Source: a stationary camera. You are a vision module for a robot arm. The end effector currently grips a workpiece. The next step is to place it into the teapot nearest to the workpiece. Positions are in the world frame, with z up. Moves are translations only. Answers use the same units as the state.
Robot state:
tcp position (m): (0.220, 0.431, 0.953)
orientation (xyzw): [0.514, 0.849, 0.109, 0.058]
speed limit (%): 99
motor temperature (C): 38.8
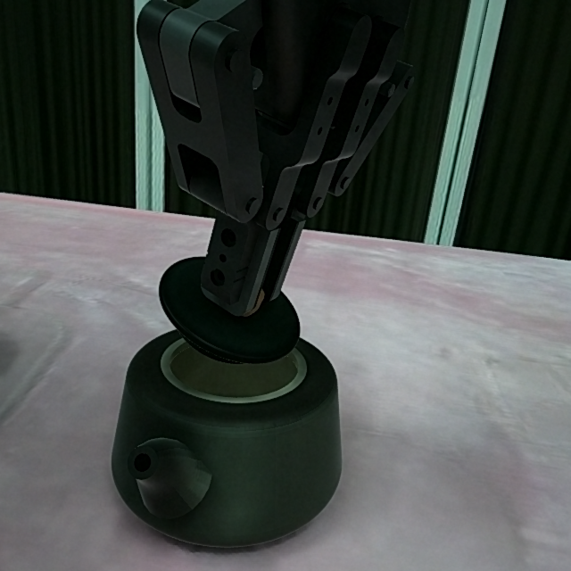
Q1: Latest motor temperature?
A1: 38.8 C
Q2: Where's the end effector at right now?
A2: (0.220, 0.431, 0.953)
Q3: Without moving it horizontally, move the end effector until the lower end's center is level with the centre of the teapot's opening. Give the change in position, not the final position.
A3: (0.000, 0.000, -0.011)
